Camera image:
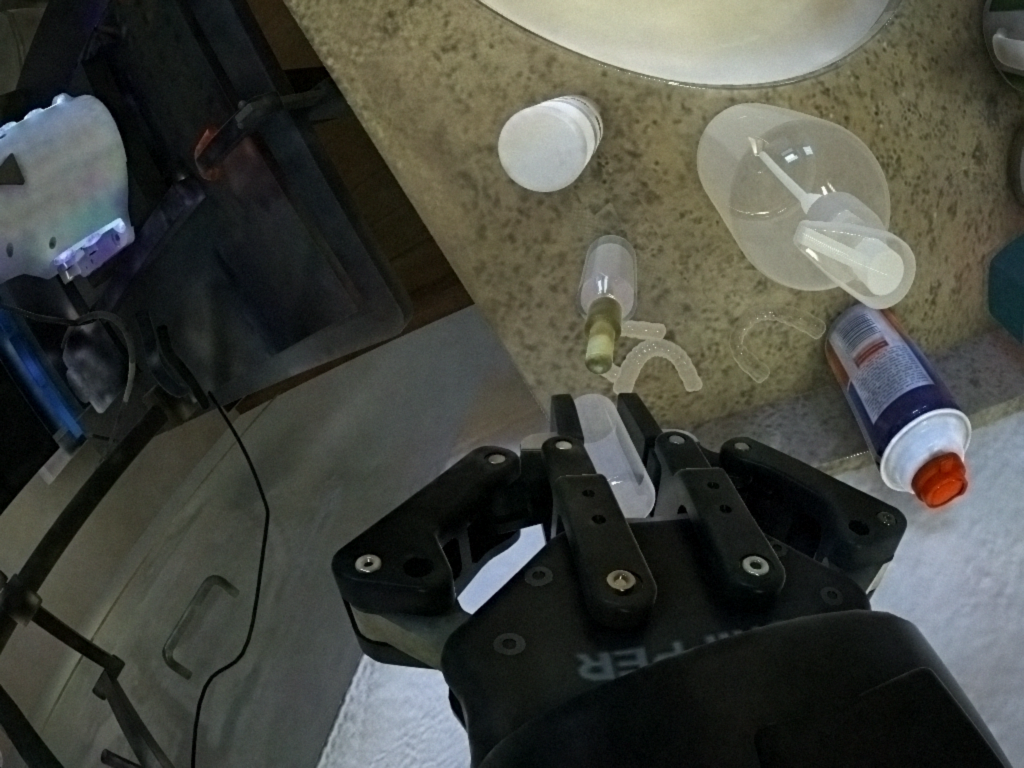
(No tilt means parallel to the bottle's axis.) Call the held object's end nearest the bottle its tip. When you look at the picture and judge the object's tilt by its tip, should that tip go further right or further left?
The tip should go further right.
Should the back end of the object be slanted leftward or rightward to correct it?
It should be slanted leftward.
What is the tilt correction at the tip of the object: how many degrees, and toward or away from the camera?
17° toward the camera
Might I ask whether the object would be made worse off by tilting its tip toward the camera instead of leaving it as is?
No
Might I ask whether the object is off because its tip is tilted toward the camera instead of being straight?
No
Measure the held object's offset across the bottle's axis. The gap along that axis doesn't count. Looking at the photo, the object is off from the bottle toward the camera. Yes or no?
No
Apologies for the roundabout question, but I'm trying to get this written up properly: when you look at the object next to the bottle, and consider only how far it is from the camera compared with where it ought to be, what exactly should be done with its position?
Move it closer to the camera
